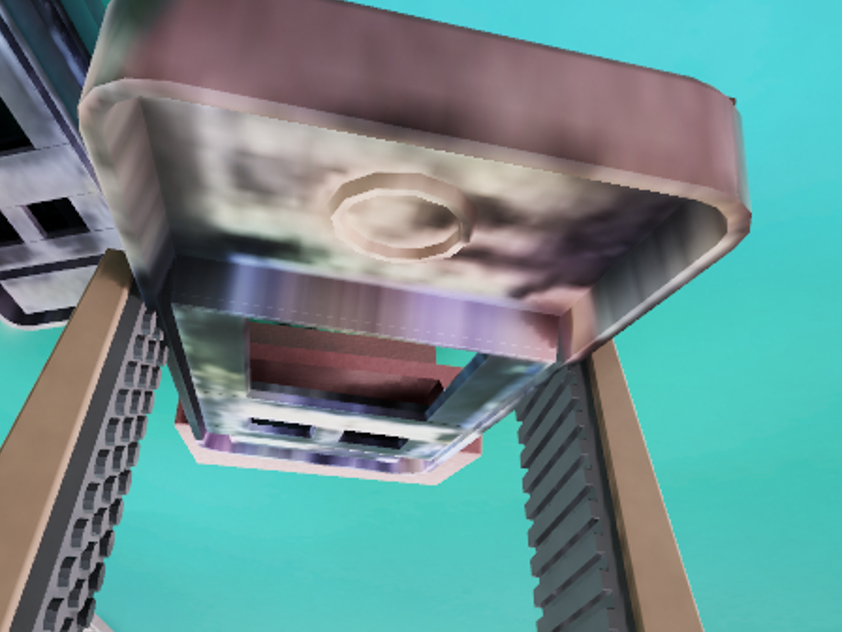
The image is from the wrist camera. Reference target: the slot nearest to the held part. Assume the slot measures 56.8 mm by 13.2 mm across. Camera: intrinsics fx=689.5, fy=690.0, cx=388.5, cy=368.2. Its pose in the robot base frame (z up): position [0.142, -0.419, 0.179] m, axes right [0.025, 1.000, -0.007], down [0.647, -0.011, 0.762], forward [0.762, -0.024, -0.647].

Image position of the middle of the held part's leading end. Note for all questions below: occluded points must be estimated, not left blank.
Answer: (316, 441)
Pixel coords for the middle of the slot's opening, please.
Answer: (337, 392)
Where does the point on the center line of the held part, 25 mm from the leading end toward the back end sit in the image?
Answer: (325, 416)
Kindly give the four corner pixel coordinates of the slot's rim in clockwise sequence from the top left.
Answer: (230, 356), (443, 380), (441, 427), (223, 405)
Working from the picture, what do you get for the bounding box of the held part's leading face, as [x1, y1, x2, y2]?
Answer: [212, 405, 413, 476]
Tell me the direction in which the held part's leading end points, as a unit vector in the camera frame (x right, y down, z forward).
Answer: [-0.18, 0.31, 0.93]
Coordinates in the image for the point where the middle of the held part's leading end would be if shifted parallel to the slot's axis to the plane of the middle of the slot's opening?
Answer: (315, 443)
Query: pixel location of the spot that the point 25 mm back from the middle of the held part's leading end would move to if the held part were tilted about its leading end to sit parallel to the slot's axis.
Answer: (322, 417)
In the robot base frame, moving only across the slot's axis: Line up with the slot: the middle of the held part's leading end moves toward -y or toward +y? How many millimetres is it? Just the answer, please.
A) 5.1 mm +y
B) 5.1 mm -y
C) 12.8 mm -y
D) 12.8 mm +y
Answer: A
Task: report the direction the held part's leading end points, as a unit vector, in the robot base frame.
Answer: [0.91, -0.21, -0.36]
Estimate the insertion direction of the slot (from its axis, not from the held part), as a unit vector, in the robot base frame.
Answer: [0.91, -0.18, -0.38]
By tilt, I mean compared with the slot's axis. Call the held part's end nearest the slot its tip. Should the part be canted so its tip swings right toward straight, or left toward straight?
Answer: Right
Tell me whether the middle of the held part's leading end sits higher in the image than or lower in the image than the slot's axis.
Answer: Lower
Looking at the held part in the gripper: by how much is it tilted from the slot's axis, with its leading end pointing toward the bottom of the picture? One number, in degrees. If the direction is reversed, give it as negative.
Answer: 1
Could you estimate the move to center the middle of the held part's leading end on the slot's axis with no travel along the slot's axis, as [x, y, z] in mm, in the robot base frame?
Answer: [-4.4, 5.1, -13.0]
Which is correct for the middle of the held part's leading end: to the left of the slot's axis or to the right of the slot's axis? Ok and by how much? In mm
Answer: 5.1 mm left
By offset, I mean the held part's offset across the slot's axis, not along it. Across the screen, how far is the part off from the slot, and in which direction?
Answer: 5.1 mm to the left
